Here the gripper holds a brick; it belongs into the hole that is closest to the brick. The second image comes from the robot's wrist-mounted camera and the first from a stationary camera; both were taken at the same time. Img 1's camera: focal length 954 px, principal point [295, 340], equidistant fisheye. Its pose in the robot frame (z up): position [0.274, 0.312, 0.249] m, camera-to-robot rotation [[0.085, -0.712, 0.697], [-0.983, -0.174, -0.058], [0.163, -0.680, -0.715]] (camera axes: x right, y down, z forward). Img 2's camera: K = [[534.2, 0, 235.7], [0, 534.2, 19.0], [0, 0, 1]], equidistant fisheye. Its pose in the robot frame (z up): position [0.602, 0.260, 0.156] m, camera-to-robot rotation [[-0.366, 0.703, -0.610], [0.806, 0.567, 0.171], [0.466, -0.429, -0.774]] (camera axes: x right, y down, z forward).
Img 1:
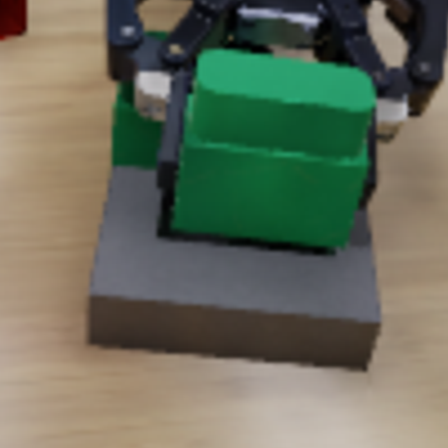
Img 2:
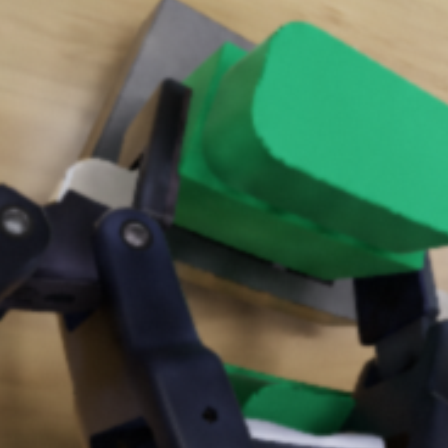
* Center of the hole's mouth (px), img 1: [247, 218]
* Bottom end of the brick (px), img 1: [259, 211]
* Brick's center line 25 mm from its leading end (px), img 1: [270, 157]
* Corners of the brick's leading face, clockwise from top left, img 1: [177, 176], [340, 196], [346, 249], [171, 230]
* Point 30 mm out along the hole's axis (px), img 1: [258, 153]
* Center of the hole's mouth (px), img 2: [256, 199]
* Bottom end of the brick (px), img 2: [248, 194]
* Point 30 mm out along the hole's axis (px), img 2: [319, 179]
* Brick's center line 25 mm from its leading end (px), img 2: [299, 176]
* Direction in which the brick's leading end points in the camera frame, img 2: [-0.46, 0.44, 0.78]
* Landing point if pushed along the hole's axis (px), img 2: [243, 196]
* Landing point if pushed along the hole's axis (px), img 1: [258, 218]
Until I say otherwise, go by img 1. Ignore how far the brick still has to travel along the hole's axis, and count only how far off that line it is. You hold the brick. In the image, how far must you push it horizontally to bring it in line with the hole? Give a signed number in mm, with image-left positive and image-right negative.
+4 mm
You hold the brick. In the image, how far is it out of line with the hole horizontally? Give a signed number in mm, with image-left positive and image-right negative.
-4 mm
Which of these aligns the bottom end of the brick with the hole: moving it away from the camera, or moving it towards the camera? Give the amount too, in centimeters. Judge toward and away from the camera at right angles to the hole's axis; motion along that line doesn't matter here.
0.1 cm towards
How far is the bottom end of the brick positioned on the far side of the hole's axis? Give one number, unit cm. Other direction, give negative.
+0.1
